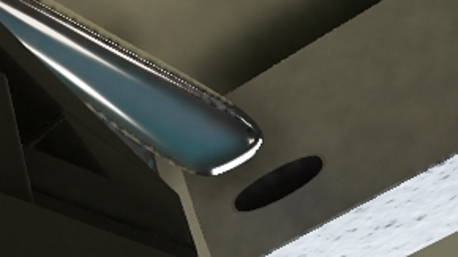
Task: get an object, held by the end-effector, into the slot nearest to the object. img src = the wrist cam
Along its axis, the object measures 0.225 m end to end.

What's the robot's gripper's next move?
Tilt the object's tail end 13° nearer to the camera, pivoting on its leading end. Shift the object 5.5 mm nearer to the camera. Then slide it straight in.
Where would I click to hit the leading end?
(241, 160)
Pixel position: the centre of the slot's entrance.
(277, 184)
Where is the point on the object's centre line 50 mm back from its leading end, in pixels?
(47, 35)
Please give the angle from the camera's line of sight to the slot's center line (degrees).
34°
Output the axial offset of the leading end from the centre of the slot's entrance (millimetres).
5.3 mm
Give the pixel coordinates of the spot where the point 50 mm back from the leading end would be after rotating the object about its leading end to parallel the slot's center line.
(82, 58)
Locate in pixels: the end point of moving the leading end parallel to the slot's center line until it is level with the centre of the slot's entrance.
(256, 169)
